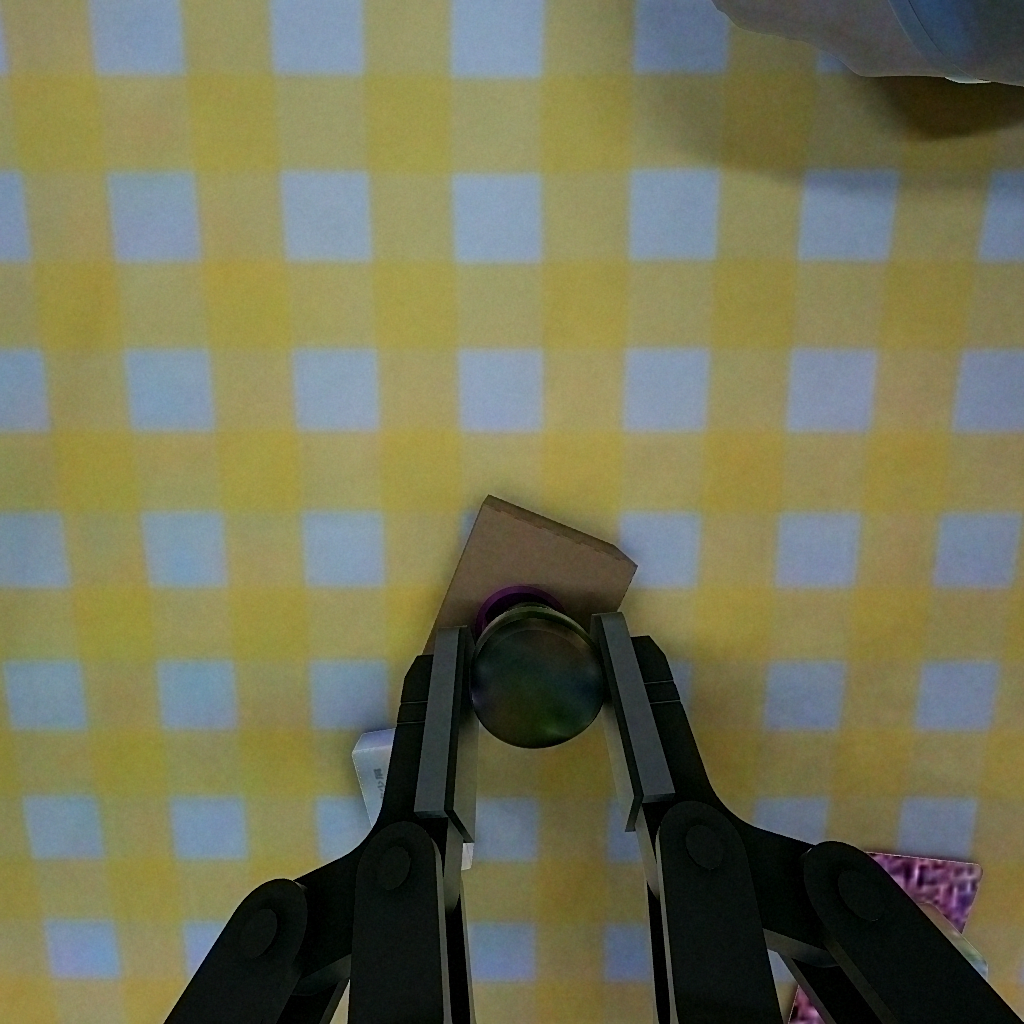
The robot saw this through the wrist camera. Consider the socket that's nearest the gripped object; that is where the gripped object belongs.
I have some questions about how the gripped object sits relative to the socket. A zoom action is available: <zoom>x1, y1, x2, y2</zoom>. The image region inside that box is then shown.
<zoom>450, 560, 620, 730</zoom>
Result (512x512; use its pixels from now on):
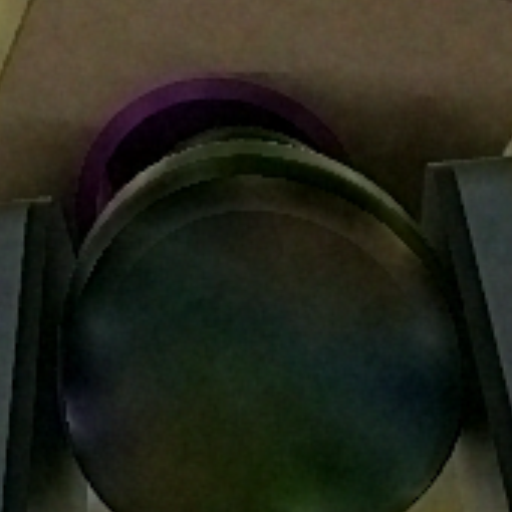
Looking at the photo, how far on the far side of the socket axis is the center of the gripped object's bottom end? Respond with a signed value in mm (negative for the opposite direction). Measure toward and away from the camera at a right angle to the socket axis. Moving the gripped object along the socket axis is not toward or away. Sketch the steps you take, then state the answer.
Leading end at [247, 233], socket at [219, 215]
Gap along the axis ≈ 3.2 mm
Pushed straight in, it lands at [245, 219]
Its miss has a component of 5.8 px away from the camera
Scale that way ≈ 10.12 px/mm
Offset = 5.8 / 10.12 = 0.6 mm
Answer: 0.6
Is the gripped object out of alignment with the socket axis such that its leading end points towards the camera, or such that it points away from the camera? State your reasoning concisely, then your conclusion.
If it were straight, the gripped object would be seen about 24° from end-on
It's seen about 20° from end-on
Its rear end leans 24 - 20 = 4° towards the camera, so its leading end points away from the camera
Answer: away
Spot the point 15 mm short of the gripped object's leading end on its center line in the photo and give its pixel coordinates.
[249, 298]
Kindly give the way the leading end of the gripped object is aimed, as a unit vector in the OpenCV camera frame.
[0.03, -0.06, 1.00]
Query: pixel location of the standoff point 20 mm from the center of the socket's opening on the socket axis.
[225, 315]
